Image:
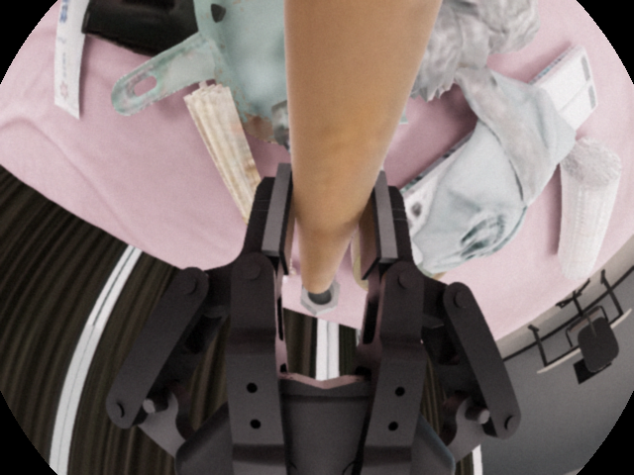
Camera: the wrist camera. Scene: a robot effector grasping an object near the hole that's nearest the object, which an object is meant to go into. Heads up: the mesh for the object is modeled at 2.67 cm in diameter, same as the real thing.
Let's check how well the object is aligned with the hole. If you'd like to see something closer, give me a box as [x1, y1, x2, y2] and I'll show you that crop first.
[270, 210, 380, 320]
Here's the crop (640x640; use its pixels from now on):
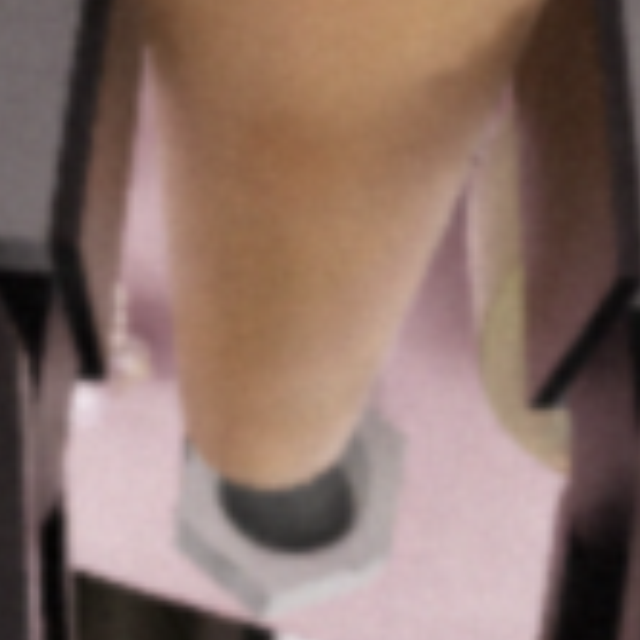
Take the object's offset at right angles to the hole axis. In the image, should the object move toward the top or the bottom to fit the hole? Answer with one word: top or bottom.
bottom
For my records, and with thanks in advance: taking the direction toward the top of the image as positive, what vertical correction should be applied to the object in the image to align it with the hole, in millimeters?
-3.8 mm
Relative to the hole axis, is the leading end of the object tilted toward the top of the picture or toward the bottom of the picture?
Up
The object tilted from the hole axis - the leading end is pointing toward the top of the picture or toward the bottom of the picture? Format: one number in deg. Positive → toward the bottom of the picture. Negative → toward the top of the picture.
-3
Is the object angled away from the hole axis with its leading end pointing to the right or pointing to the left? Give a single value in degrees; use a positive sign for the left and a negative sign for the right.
-1
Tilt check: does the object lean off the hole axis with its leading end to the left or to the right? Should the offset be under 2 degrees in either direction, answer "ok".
ok
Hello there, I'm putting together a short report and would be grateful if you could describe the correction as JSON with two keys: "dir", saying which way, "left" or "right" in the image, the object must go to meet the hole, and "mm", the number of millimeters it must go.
{"dir": "right", "mm": 6.2}
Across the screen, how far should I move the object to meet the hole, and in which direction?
6.2 mm to the right
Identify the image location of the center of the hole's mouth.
(293,477)
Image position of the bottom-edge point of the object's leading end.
(268,490)
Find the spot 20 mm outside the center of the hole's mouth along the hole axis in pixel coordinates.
(302,448)
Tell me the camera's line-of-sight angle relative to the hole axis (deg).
14 degrees
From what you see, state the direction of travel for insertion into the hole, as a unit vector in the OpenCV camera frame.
[-0.06, 0.44, 0.90]
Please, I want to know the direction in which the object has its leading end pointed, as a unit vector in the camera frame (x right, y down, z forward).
[-0.04, 0.39, 0.92]
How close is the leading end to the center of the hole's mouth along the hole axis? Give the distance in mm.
Unclear from nearly end-on: roughly 14 to 39 mm. A look from the side would help.
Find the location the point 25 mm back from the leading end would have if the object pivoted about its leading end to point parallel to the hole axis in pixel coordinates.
(278,354)
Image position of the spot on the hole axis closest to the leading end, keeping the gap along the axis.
(308,429)
